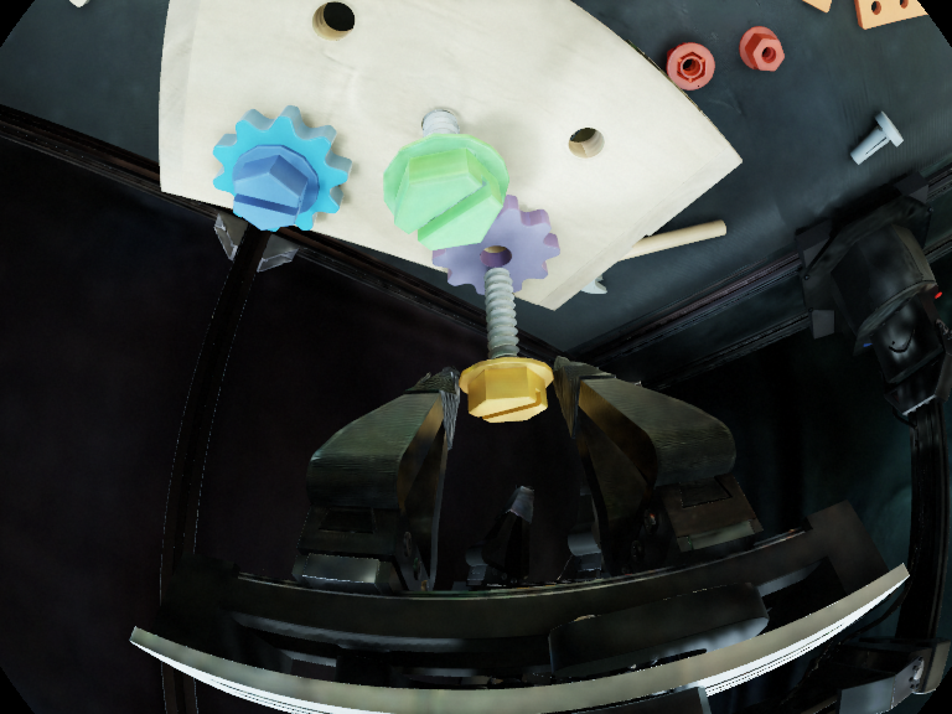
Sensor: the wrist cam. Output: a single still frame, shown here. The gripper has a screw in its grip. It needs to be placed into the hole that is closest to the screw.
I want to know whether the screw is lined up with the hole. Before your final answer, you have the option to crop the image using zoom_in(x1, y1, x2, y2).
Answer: zoom_in(440, 230, 590, 380)
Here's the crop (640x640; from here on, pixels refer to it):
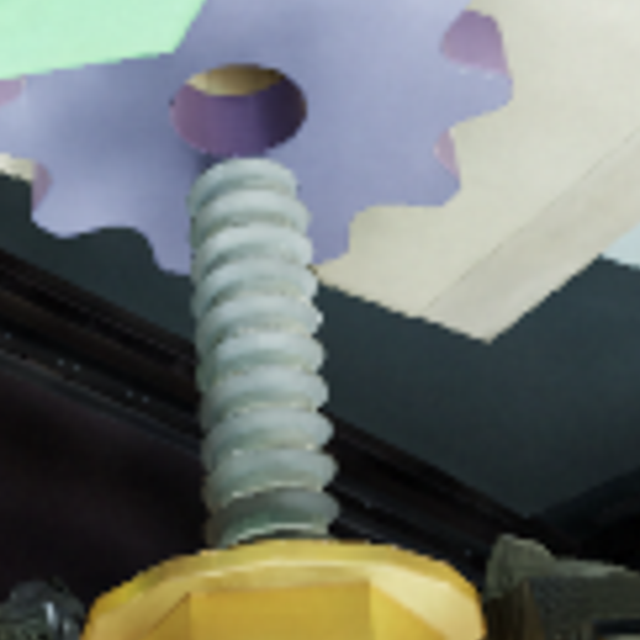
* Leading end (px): [242, 188]
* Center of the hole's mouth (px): [238, 112]
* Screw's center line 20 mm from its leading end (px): [256, 358]
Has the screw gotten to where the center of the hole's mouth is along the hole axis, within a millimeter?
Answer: No
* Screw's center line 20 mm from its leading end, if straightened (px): [254, 356]
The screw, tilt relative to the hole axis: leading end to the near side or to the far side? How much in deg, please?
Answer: 1° to the near side
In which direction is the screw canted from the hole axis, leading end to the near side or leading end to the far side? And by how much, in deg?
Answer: 1° to the near side
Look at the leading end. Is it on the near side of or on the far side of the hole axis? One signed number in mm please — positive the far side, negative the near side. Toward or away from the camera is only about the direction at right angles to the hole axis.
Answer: 4.4
